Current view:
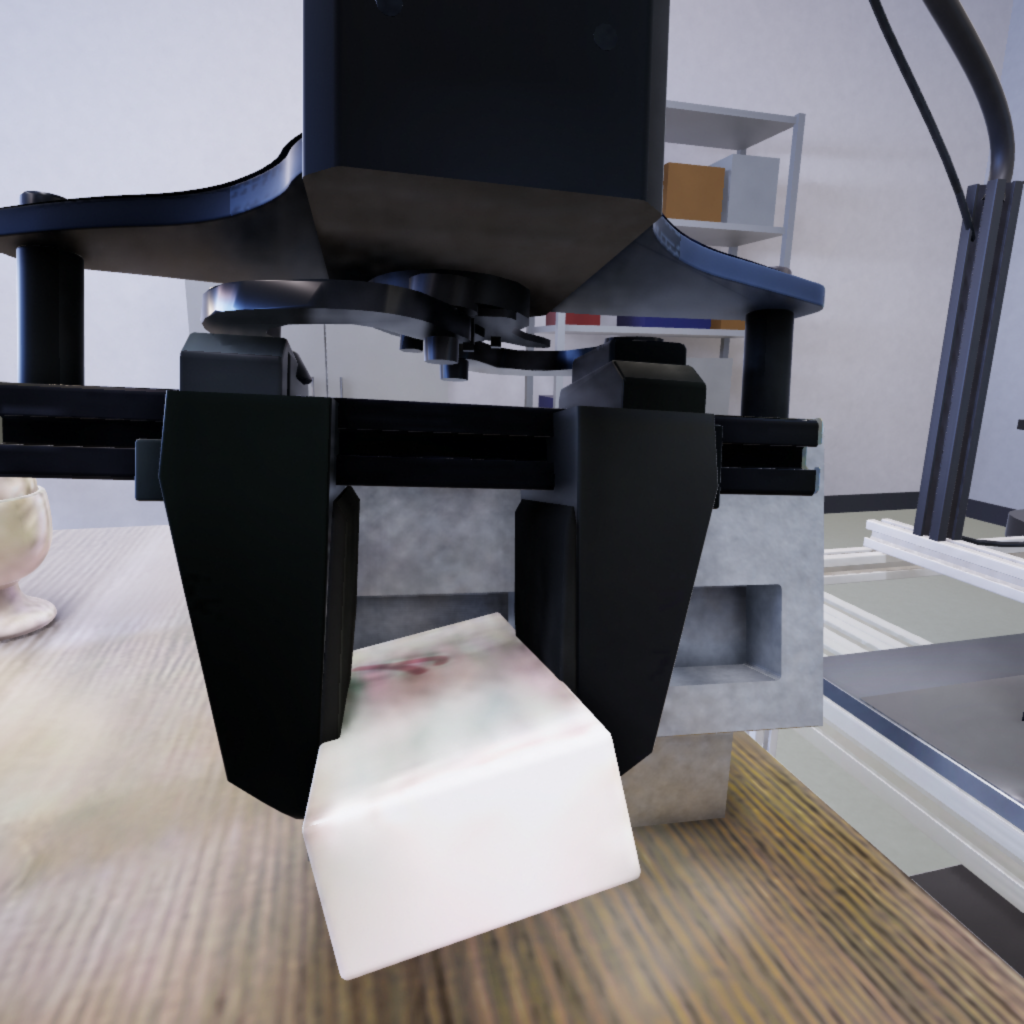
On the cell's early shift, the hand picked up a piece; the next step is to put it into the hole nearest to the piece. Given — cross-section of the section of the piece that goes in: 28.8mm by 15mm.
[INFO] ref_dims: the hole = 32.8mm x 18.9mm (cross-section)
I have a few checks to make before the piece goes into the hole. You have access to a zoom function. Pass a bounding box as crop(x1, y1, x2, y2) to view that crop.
crop(230, 540, 600, 910)
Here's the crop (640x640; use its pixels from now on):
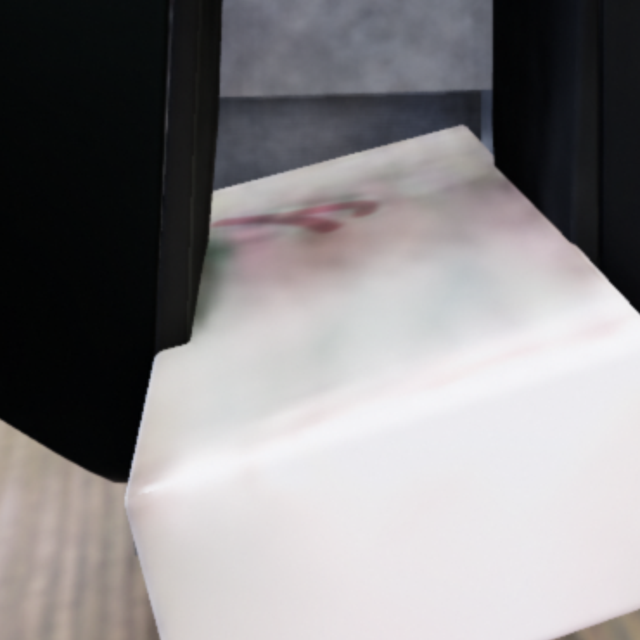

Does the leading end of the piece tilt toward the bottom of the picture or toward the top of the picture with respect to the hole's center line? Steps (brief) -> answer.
Leading end at [346, 229]
50 mm back along its center line: [408, 461]
If it were straight, that would be at [394, 438]
The difference has a component of 25.2 px toward the bottom of the picture
At about 16.59 px/mm, that's 25.2 / 16.59 = 1.5 mm
Its back end leans asin(1.5 / 50) = 2° that way, so its leading end points toward the top of the picture
Final answer: Up

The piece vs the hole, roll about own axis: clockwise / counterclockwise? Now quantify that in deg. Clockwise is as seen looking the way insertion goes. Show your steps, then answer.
Across its leading end, its midline runs from [204, 268] to [482, 191]
Matched to the hole, that would run from [199, 236] to [485, 221]
So it's rolled about 13° counterclockwise
Final answer: 13° counterclockwise

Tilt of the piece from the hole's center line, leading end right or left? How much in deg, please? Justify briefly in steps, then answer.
Leading end at [346, 229]
50 mm back along its center line: [408, 461]
If it were straight, that would be at [394, 438]
The difference has a component of 14.4 px right
At about 16.73 px/mm, that's 14.4 / 16.73 = 0.9 mm
Its back end leans asin(0.9 / 50) = 1° that way, so its leading end points left
Final answer: 1° left

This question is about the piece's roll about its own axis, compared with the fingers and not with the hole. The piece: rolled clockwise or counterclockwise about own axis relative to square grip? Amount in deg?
14° counterclockwise

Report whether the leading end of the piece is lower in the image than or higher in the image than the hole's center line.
Lower

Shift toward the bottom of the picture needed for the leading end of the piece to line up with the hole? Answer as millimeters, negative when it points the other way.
-4.0

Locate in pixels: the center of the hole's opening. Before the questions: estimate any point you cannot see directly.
[347, 185]

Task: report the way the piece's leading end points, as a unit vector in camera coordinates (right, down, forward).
[-0.19, -0.05, 0.98]

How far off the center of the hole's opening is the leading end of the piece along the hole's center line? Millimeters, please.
Unclear when looking along the axis: probably 0 to 5 mm. A side view would settle it.
